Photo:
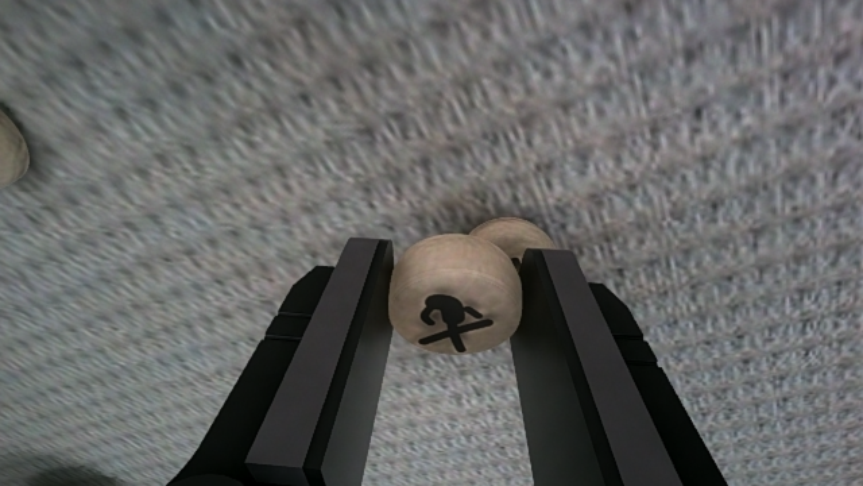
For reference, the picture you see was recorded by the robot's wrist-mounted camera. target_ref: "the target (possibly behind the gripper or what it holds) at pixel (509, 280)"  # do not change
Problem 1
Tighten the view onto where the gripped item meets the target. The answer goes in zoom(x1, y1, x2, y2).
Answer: zoom(240, 50, 620, 430)
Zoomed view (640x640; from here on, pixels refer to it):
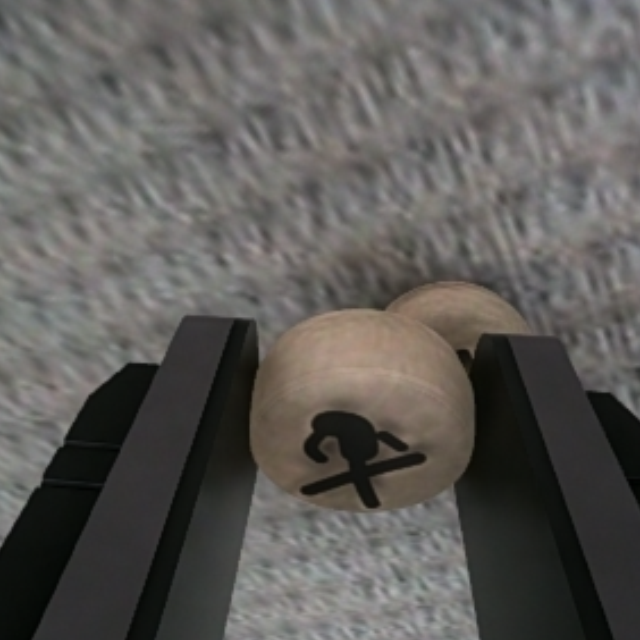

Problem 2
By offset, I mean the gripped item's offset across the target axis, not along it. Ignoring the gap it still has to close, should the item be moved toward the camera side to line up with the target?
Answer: No

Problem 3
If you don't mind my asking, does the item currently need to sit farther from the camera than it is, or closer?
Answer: farther

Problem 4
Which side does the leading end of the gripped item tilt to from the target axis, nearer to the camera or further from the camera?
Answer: nearer

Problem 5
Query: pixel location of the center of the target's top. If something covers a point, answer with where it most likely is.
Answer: (453, 388)

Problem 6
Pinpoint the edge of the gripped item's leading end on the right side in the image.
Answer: (464, 373)

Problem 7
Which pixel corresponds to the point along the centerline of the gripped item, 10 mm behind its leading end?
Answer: (359, 450)

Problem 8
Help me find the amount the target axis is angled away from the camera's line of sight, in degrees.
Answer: 37.7

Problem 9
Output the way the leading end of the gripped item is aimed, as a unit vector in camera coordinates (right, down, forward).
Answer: [0.06, -0.65, 0.75]

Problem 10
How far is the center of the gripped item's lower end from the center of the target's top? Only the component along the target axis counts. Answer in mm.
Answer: 11 mm

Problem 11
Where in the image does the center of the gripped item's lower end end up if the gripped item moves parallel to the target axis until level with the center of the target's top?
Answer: (361, 332)
